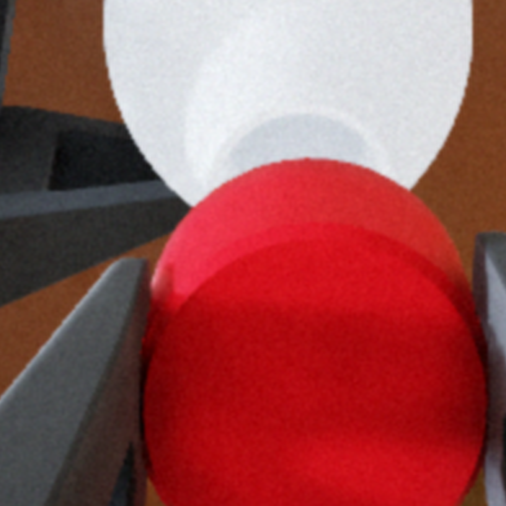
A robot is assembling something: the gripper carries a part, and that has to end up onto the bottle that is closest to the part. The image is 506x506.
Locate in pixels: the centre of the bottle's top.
[301, 199]

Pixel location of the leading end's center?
[309, 315]

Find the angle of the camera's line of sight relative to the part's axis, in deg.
27°

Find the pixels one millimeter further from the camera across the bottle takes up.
7.8

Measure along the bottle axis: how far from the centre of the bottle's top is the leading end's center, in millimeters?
35.4 mm

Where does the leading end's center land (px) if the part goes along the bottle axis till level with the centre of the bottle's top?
[299, 175]

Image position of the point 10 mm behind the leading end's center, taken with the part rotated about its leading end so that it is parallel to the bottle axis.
[313, 373]

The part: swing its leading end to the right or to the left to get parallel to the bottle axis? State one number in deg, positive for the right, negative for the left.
0

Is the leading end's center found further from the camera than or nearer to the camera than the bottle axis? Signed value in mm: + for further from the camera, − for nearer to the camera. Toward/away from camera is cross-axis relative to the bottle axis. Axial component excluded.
-3.1

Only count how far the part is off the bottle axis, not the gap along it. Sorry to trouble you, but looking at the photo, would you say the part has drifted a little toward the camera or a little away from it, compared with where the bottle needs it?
toward
